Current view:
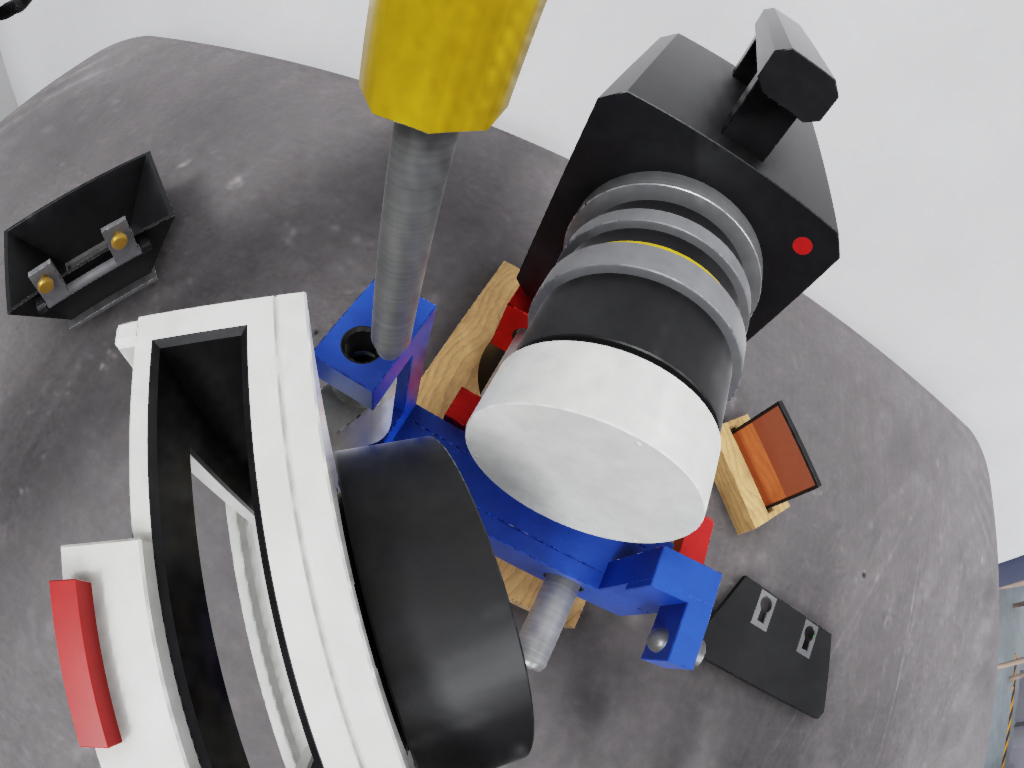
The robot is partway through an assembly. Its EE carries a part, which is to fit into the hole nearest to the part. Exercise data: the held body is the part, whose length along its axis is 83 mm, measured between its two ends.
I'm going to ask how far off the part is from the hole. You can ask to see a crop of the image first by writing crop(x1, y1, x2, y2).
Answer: crop(220, 140, 540, 460)
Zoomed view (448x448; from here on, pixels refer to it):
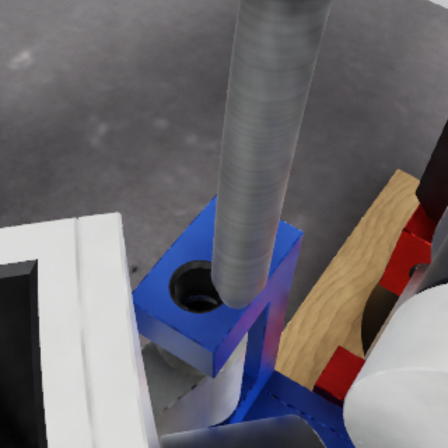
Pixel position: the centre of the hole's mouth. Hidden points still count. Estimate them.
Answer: (199, 286)
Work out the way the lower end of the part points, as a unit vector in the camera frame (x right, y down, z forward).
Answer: [-0.28, 0.44, 0.85]
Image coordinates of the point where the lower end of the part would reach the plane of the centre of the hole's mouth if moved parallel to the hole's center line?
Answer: (232, 337)
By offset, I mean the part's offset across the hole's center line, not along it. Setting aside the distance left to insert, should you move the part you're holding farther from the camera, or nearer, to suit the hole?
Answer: Farther
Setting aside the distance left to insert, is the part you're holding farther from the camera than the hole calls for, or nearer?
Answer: Nearer
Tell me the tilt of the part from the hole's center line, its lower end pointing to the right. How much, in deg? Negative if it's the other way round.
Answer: -1
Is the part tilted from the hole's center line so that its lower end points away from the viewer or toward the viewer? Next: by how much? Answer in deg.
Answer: Away, 1°
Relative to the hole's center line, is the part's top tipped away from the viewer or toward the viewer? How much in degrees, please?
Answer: Toward, 1°
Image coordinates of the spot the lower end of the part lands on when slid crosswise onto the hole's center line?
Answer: (199, 241)
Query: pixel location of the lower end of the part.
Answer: (236, 295)
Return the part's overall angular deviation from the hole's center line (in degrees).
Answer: 1°
